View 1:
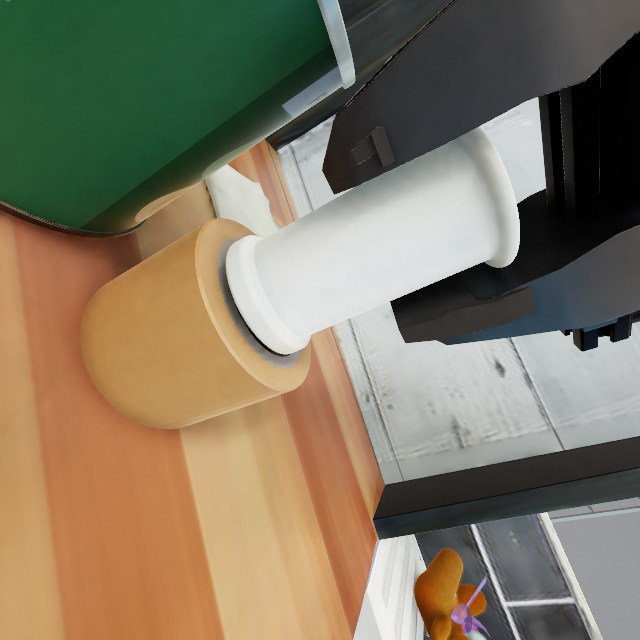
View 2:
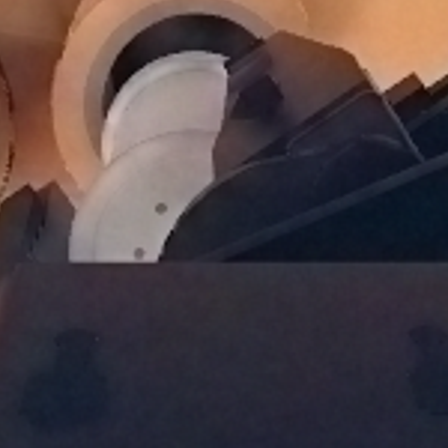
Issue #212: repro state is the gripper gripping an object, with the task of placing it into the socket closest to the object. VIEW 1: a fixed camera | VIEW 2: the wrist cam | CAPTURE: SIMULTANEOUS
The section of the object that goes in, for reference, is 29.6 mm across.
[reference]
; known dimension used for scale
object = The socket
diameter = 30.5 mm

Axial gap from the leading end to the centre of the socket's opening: 2.4 mm
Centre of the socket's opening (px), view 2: (193, 100)
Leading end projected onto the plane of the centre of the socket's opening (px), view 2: (192, 132)
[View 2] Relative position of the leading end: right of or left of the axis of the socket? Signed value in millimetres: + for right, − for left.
-0.4
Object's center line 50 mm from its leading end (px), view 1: (473, 197)
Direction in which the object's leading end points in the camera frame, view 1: [-0.88, 0.38, 0.28]
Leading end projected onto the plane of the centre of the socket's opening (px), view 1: (257, 302)
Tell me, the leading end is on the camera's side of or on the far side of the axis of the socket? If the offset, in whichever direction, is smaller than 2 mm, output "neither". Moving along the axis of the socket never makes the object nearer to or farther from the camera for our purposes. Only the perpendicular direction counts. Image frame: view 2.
Far side
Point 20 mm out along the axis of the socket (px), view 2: (194, 137)
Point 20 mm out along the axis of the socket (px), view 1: (334, 271)
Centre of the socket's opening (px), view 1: (267, 302)
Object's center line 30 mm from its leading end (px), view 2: (190, 194)
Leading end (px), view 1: (265, 299)
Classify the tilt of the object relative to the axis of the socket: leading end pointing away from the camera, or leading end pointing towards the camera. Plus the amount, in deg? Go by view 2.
Away, 2°
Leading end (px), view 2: (192, 136)
